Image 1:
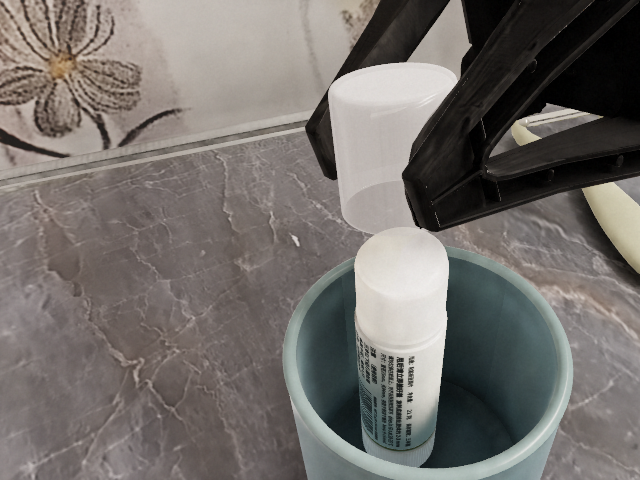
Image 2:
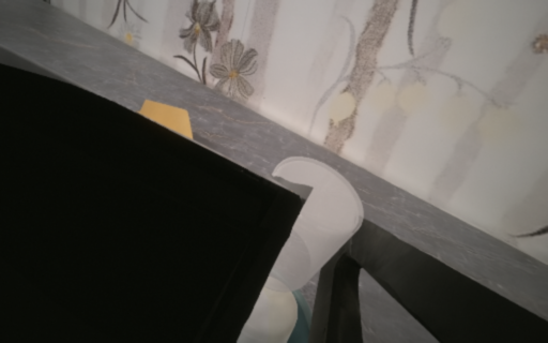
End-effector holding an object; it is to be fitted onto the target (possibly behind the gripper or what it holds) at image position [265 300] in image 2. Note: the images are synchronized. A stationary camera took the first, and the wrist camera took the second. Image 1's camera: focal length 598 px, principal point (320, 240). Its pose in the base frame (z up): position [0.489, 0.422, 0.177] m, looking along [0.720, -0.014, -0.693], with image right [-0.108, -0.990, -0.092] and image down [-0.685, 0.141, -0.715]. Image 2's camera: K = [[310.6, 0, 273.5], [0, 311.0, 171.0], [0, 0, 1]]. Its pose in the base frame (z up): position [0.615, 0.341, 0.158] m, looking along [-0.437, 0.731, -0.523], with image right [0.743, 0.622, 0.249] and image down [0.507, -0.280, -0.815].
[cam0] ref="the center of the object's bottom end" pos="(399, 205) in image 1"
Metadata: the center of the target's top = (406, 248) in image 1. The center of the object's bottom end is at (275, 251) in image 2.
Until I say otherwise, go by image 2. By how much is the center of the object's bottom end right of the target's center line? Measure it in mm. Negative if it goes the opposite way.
-2.7
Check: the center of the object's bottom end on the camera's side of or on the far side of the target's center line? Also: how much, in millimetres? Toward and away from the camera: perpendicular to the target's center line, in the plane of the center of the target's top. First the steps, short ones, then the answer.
Image 2: leading end at (275, 251), target at (265, 300)
Image 1: leading end at (399, 205), target at (406, 248)
Let g be the gap along the axis, d the offset away from image 2's camera, and s the offset to the right in image 2
s ≈ -2.7 mm
In image 2 it looks 13.7 mm out along the axis: 0.6 g + 0.8 d + 0.02 s = 13.7
In image 1 it looks 9.3 mm out along the axis: 0.71 g - 0.42 d + 0.57 s = 9.3
Solving: g = 17.6 mm, d = 4.0 mm
Answer: far side, 4.0 mm
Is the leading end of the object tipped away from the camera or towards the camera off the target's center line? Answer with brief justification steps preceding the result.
If it were straight, the object would be seen about 45° from end-on
It's seen about 42° from end-on
Its top leans 45 - 42 = 3° towards the camera, so its leading end points away from the camera
Answer: away
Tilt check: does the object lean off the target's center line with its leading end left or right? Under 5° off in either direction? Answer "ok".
left
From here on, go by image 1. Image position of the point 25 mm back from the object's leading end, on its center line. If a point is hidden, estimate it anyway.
(392, 94)
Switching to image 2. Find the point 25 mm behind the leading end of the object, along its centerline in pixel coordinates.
(316, 197)
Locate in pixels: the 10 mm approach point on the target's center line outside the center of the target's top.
(273, 280)
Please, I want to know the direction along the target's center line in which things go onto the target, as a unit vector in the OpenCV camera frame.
[-0.25, 0.82, 0.52]
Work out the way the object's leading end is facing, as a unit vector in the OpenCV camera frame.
[-0.41, 0.69, 0.59]
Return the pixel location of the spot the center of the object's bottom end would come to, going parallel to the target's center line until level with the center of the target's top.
(261, 287)
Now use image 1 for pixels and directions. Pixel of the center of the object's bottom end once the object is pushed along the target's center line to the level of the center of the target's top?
(399, 261)
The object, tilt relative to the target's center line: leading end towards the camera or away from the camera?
towards
